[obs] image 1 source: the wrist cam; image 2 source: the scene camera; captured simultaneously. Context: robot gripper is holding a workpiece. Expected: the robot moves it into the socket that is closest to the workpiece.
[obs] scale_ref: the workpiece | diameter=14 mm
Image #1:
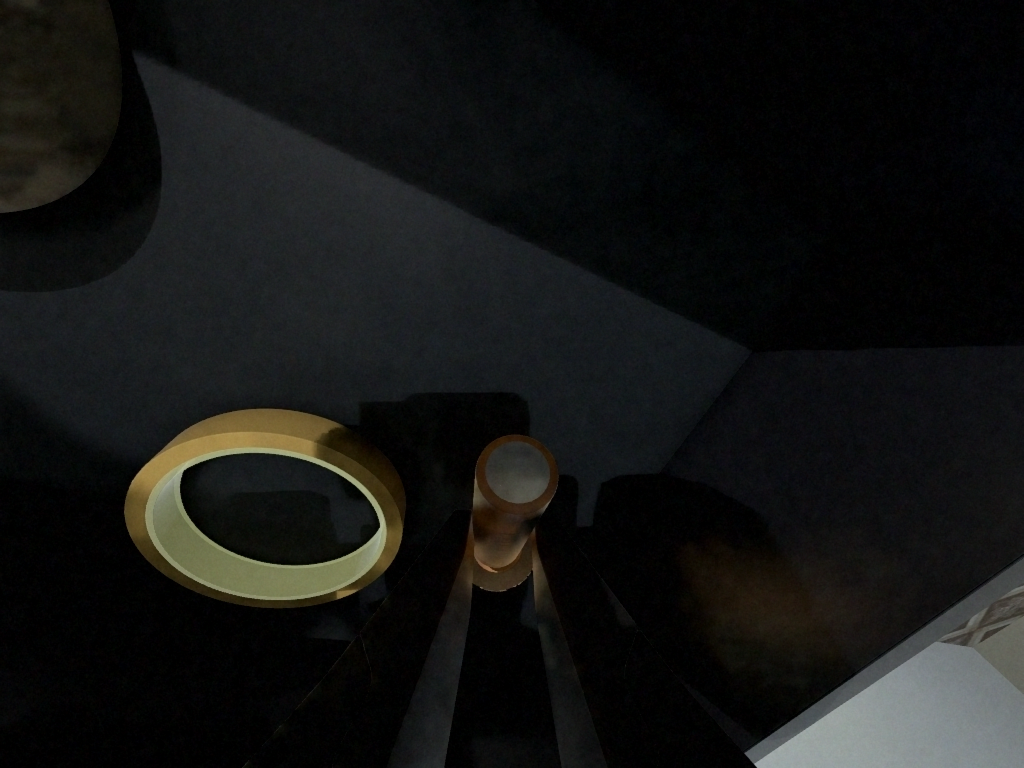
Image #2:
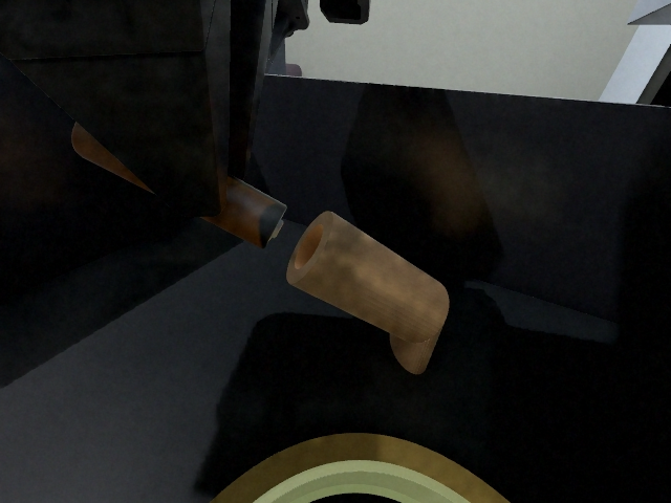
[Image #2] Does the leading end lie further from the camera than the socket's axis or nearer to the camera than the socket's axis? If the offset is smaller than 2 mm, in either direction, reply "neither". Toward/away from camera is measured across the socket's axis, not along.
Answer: neither
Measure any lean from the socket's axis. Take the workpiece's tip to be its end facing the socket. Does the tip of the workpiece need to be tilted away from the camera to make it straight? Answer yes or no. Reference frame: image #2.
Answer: yes
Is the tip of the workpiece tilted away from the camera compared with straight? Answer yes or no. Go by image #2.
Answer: no
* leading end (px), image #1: (495, 541)
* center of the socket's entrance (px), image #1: (497, 544)
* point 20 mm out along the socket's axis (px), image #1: (492, 538)
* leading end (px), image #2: (279, 230)
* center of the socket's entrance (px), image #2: (308, 246)
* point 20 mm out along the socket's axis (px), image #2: (246, 211)
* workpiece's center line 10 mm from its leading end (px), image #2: (247, 212)
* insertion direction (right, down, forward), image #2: [0.79, 0.47, 0.39]
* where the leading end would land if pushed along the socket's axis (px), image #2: (308, 246)
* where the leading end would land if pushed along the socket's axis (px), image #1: (498, 543)
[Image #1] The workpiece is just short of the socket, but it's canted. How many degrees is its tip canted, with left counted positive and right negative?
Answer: +8°
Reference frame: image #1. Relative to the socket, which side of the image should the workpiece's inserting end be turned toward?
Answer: Right
